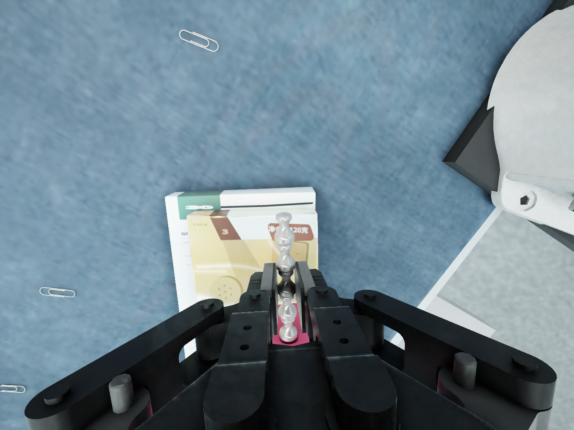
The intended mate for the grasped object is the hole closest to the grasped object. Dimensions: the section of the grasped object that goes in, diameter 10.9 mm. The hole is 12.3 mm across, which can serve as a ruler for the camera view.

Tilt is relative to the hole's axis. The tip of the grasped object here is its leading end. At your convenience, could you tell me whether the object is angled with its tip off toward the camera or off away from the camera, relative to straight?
Away
